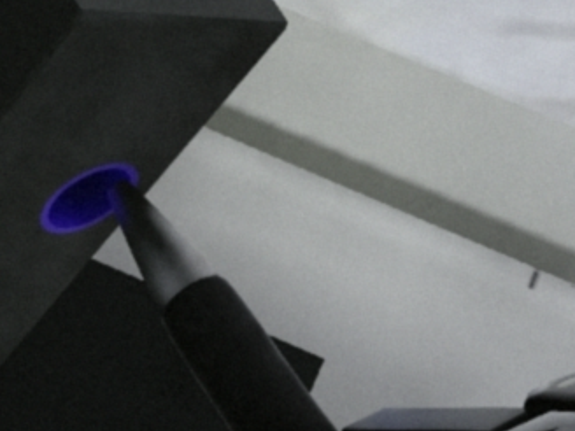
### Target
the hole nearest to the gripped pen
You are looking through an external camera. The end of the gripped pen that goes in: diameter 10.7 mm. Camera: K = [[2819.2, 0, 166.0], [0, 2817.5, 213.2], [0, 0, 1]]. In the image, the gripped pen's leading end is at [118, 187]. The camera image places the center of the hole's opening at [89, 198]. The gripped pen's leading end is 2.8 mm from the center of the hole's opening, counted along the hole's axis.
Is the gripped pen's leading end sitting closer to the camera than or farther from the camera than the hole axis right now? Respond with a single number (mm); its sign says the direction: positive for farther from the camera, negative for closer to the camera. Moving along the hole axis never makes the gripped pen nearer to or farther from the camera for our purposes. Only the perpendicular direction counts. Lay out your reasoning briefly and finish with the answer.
Leading end at [118, 187], hole at [89, 198]
Gap along the axis ≈ 2.8 mm
Pushed straight in, it lands at [108, 171]
Its miss has a component of 13.7 px closer to the camera
Scale that way ≈ 3.48 px/mm
Offset = 13.7 / 3.48 = 3.9 mm
Answer: -3.9
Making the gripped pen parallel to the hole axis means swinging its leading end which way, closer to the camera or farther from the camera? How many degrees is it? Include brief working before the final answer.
If it were straight, the gripped pen would be seen about 63° from end-on
It's seen about 65° from end-on
Its tail end leans 65 - 63 = 2° farther from the camera, so its leading end points closer to the camera
Answer: 2 deg farther
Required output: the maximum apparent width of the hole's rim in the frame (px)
93
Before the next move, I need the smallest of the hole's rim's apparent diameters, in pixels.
42
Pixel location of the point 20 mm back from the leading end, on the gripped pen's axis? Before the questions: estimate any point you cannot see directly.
[197, 305]
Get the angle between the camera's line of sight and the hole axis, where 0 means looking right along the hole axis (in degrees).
63
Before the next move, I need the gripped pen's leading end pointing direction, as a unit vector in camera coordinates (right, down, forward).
[-0.51, -0.75, 0.41]
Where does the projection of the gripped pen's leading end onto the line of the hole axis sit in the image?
[99, 214]
